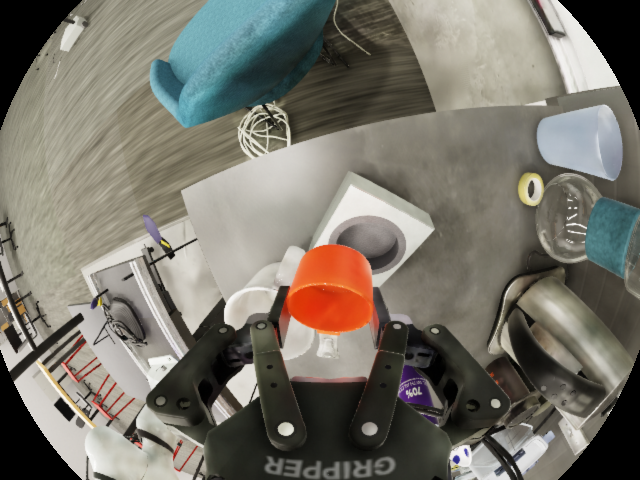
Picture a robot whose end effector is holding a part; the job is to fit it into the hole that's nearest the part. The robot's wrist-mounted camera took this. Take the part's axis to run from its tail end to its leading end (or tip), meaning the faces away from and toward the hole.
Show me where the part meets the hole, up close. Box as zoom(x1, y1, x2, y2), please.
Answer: zoom(250, 150, 470, 370)
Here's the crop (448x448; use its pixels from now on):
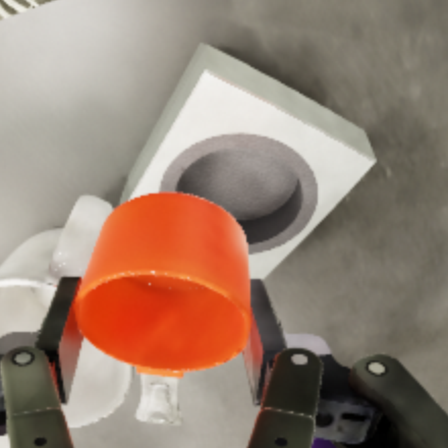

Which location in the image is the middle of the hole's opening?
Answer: (238, 200)

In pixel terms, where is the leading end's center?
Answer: (173, 244)

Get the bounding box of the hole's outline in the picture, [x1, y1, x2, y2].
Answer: [174, 147, 302, 245]

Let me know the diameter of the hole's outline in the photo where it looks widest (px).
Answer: 128

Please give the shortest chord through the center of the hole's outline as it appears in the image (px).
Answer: 97

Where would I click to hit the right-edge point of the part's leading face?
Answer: (245, 248)

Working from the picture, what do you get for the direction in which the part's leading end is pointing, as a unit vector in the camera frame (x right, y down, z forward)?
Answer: [0.15, -0.63, 0.76]

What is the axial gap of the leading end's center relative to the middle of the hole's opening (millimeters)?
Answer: 43.9

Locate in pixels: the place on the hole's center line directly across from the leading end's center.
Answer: (238, 279)

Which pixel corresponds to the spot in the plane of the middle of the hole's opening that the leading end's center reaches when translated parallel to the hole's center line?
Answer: (184, 167)

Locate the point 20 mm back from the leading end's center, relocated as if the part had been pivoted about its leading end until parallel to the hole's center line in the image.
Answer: (167, 290)

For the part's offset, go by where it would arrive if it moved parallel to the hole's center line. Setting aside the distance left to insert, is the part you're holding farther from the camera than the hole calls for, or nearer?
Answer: Nearer

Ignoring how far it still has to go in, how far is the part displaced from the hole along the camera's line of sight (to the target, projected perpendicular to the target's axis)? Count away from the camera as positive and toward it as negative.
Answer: -16.8 mm

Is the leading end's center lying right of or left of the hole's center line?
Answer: Left

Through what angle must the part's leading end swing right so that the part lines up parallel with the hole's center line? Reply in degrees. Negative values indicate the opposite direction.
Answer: 0

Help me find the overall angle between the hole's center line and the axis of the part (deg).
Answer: 0
